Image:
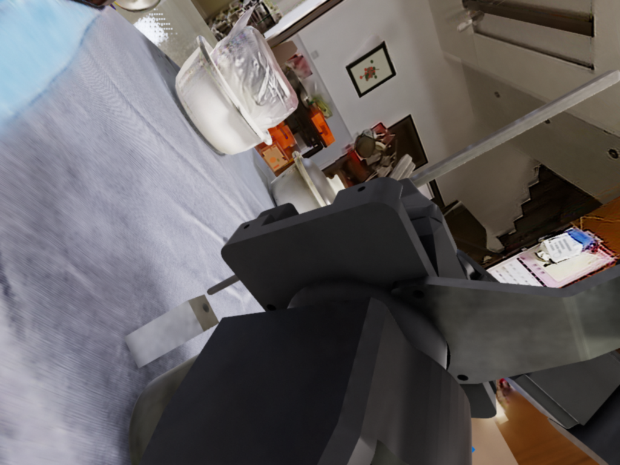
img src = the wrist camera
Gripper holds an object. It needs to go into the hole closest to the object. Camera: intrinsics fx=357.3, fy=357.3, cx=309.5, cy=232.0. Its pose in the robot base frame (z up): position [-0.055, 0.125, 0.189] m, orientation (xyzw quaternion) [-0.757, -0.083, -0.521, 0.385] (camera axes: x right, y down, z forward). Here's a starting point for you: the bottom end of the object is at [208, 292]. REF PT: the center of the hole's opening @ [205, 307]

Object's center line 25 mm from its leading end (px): [241, 274]
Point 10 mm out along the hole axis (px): [218, 300]
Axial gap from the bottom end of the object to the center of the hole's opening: 7.3 mm
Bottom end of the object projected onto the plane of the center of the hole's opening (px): [199, 298]
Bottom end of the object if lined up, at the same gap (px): [215, 302]
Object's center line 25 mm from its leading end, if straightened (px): [241, 273]
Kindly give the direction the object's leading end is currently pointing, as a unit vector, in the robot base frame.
[-0.01, 0.04, -1.00]
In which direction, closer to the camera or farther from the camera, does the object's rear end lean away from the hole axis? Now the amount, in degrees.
1° closer
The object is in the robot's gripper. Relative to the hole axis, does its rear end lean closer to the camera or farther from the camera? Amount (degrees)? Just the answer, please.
1° closer
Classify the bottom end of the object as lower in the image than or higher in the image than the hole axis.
Higher
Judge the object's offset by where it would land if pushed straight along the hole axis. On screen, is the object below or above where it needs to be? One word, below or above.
above
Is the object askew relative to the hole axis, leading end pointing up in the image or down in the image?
Up
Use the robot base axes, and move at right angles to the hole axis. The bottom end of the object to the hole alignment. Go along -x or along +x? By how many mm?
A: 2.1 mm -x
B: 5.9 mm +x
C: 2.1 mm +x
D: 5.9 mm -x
B
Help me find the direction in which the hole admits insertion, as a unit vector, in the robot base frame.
[0.00, 0.00, -1.00]
